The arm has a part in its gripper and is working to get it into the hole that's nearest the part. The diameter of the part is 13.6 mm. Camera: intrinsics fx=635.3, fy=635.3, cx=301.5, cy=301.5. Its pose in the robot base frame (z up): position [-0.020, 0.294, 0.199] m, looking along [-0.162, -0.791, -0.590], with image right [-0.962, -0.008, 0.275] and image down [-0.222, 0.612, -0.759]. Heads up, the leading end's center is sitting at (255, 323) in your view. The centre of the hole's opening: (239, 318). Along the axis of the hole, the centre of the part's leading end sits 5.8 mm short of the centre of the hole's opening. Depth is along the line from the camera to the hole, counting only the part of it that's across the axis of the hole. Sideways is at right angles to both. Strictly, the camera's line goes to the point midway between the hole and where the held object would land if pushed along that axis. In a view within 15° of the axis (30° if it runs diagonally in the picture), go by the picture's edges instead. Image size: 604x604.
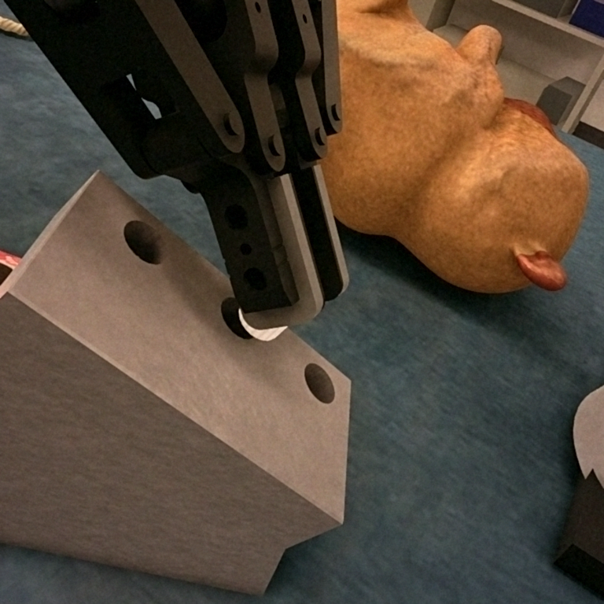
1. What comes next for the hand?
Swing the part's back end 6.9 deg toward the bottom of the picture, pivoting on its leading end. Shift the part 4.1 mm toward the top of the picture and 3.3 mm away from the viewer. Then push it straight in.
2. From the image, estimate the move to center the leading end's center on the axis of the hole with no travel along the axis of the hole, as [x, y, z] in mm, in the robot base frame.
[1.6, -4.9, 1.4]
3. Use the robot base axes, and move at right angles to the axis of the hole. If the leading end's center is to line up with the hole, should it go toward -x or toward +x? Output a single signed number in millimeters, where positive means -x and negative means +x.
-1.6
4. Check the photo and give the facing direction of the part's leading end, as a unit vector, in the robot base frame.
[0.41, -0.02, -0.91]
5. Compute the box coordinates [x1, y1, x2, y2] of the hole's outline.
[220, 297, 257, 339]
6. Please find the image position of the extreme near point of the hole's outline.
(227, 326)
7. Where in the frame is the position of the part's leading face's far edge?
(265, 316)
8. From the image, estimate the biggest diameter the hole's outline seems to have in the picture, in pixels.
48 px
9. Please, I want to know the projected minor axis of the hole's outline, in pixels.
28 px
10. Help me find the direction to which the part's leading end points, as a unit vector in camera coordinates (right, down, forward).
[-0.64, 0.59, 0.49]
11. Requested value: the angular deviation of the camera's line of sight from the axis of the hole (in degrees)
55.1 deg
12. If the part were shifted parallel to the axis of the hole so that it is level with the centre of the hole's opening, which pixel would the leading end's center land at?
(242, 332)
